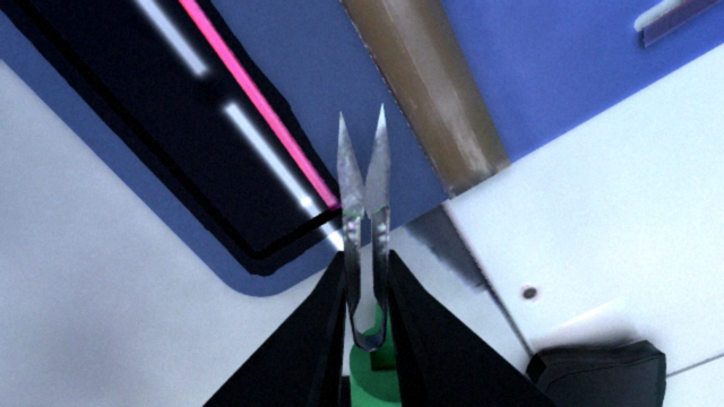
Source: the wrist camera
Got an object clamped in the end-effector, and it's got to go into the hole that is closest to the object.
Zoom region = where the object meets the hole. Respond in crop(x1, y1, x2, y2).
crop(260, 207, 460, 407)
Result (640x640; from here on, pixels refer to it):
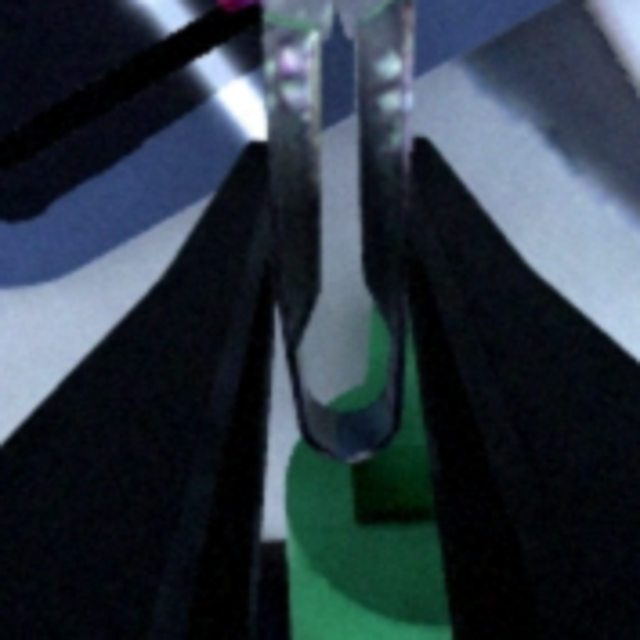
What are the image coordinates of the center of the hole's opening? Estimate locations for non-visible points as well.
(418, 481)
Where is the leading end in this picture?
(349, 440)
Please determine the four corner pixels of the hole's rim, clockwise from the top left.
(350, 447), (476, 442), (494, 519), (354, 524)
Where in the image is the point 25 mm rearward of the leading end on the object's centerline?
(346, 309)
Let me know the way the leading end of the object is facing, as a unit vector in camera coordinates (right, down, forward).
[0.03, 0.94, 0.33]
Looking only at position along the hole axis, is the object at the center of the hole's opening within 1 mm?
no
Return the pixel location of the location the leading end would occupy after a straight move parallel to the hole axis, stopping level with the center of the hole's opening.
(350, 511)
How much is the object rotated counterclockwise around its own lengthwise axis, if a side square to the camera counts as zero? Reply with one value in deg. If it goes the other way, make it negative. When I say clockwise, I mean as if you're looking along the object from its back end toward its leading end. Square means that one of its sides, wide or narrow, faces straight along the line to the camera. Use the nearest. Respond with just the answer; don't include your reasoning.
+2
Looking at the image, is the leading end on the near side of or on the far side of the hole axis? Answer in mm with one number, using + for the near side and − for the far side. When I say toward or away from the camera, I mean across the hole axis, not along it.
+6
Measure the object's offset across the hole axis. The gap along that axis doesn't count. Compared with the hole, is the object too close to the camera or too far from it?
Too close
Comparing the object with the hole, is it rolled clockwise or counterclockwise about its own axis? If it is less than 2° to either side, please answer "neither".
neither
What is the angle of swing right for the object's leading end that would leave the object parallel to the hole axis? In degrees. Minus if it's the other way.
0
